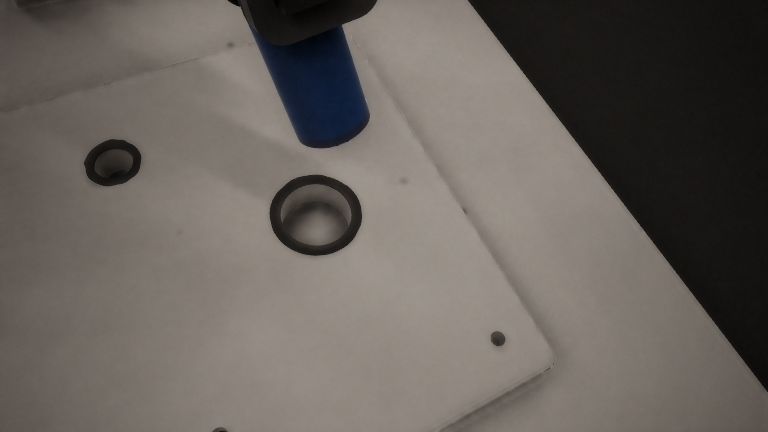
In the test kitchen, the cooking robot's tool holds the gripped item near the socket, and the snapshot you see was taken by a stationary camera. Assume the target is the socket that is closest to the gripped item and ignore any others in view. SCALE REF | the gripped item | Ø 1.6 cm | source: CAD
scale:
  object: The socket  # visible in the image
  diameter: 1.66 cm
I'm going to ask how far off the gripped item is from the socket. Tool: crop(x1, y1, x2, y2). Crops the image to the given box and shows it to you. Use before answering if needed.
crop(170, 0, 520, 350)
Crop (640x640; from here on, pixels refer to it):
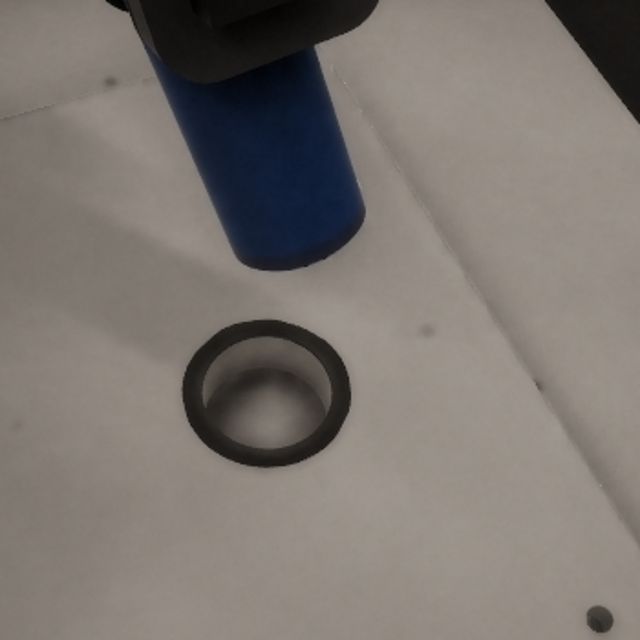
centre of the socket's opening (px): (267, 390)
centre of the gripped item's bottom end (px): (299, 230)
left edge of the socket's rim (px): (201, 385)
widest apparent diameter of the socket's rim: 131 px
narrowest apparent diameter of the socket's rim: 113 px
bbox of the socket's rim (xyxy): [201, 334, 332, 448]
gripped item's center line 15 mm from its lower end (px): (256, 115)
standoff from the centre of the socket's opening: 0.023 m
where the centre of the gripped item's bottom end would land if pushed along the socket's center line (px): (290, 335)
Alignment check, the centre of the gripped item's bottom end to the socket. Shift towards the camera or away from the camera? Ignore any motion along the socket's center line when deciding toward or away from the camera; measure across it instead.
towards
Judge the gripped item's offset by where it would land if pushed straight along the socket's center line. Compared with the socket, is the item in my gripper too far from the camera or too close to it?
It's too far from the camera.
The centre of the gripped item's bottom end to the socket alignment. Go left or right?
left
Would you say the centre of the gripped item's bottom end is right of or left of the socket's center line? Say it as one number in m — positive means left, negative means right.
-0.002
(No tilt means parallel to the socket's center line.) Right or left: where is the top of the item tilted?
left
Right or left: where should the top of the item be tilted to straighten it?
right
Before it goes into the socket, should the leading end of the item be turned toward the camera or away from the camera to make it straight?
away
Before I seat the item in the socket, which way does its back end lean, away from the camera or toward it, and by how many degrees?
Away from the camera, by 19 degrees.
